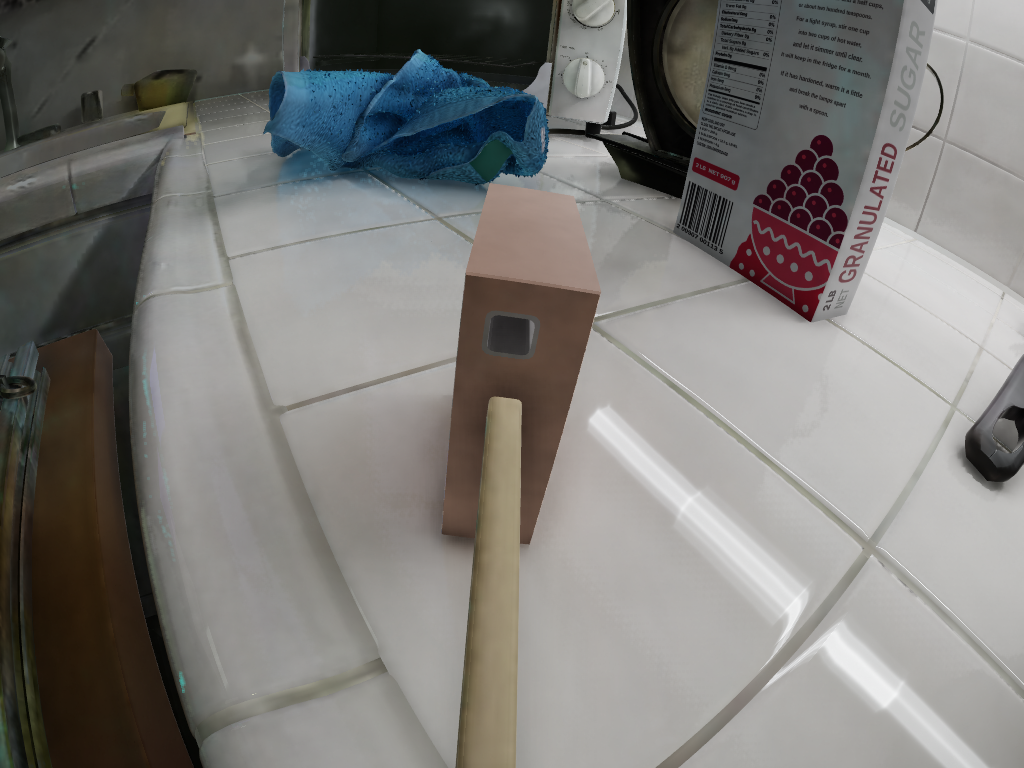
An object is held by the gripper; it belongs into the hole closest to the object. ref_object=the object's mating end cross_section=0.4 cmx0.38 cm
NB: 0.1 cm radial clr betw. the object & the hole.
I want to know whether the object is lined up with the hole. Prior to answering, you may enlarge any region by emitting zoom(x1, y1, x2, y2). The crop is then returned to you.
zoom(330, 200, 740, 610)
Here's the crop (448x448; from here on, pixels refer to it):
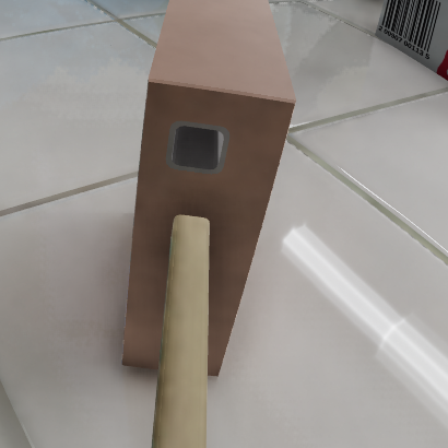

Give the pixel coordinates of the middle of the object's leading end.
(190, 229)

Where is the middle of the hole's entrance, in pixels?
(197, 148)

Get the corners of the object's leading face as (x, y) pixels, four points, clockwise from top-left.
(174, 213), (210, 218), (205, 243), (170, 239)

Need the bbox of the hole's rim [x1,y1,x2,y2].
[170, 124, 225, 170]

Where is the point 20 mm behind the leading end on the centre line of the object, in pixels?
(181, 386)

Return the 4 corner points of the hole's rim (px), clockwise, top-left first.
(176, 124), (225, 131), (217, 170), (170, 164)

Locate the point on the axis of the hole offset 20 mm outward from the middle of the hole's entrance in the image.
(190, 260)

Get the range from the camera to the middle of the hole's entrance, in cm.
6.8 cm

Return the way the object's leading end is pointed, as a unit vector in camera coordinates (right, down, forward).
[0.02, -0.61, 0.79]

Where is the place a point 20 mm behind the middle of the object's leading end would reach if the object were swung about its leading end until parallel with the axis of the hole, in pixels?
(180, 384)

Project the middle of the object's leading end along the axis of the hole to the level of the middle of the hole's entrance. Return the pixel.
(194, 168)

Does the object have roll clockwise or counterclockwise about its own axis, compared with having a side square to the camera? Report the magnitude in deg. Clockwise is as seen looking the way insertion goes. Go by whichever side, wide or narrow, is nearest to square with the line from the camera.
clockwise, 6°

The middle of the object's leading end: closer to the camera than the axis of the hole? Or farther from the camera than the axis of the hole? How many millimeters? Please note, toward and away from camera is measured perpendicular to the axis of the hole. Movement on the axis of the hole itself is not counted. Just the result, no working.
farther, 3 mm

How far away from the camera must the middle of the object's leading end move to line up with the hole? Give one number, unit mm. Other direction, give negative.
-3

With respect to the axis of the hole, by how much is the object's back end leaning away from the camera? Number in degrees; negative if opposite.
+1

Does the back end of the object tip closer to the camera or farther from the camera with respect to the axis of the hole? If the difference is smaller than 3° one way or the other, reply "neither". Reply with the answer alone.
neither
